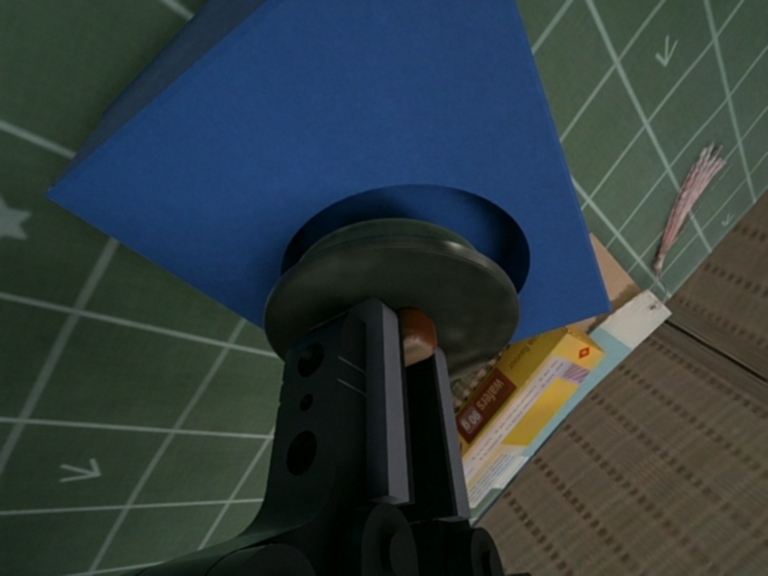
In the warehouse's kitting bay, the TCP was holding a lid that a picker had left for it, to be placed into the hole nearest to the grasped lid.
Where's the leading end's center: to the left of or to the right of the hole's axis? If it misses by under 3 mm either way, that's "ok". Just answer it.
left
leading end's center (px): (389,290)
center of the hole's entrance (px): (405,285)
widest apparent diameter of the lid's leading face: 193 px
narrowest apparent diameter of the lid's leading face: 124 px
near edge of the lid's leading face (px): (381,217)
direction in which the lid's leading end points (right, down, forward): [-0.04, -0.77, 0.64]
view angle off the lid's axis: 51°
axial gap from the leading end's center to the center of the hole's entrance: 1 mm
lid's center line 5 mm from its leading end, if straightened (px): (390,306)
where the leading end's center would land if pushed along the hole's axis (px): (389,286)
